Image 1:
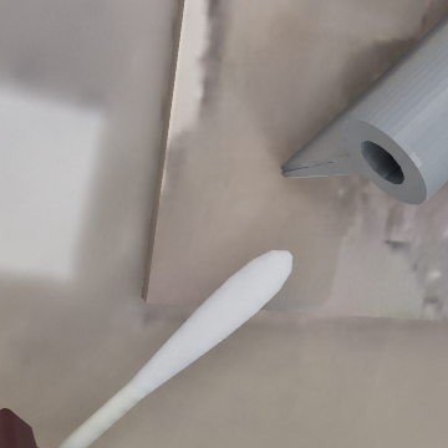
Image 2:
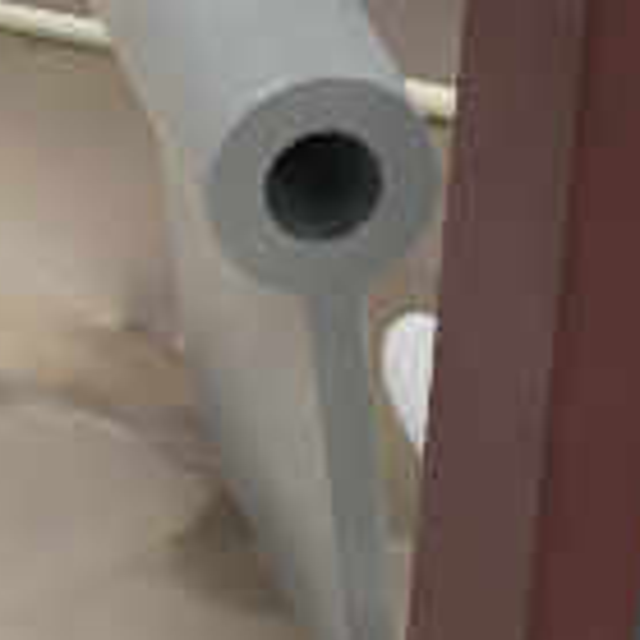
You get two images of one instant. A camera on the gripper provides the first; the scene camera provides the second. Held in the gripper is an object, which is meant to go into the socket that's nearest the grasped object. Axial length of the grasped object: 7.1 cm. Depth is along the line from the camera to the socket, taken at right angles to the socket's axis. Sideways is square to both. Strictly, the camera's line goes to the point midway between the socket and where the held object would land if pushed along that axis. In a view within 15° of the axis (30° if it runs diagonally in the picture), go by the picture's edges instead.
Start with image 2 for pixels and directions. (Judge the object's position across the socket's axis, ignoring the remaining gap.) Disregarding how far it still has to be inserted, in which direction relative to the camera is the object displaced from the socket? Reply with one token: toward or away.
away
